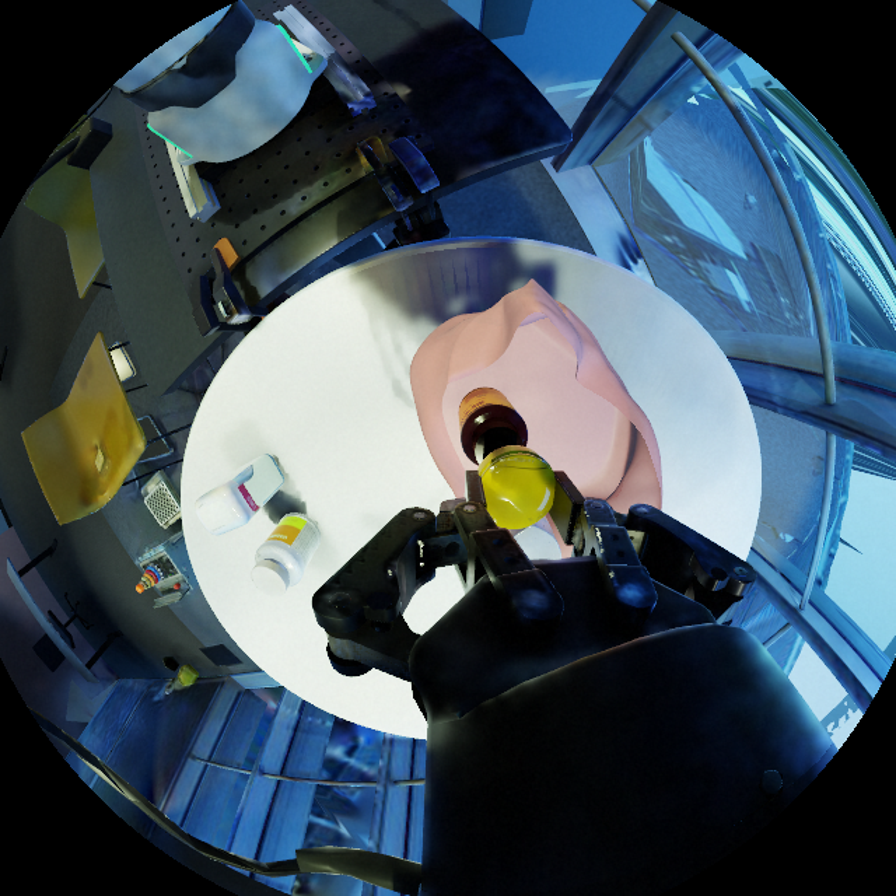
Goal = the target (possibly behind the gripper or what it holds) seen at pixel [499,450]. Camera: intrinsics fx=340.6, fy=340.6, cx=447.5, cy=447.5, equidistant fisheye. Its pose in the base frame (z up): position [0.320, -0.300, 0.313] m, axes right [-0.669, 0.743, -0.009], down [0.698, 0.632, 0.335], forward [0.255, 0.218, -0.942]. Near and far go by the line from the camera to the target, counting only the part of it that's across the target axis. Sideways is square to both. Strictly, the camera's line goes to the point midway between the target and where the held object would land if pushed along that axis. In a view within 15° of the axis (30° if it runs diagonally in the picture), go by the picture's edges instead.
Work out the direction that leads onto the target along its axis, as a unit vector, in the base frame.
[0.00, 0.00, -1.00]
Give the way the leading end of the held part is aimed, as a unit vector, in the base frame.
[0.07, 0.03, -1.00]
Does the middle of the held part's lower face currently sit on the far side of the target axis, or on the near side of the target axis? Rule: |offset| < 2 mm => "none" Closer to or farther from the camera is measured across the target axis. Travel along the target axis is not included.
none
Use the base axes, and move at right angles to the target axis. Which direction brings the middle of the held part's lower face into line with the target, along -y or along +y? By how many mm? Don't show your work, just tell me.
-y, 1 mm
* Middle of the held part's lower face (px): [512, 483]
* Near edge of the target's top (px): [490, 428]
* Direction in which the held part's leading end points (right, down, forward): [-0.01, -0.27, 0.96]
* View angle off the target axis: 22 degrees
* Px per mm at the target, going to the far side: 1.4
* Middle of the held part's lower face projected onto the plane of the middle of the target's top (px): [500, 451]
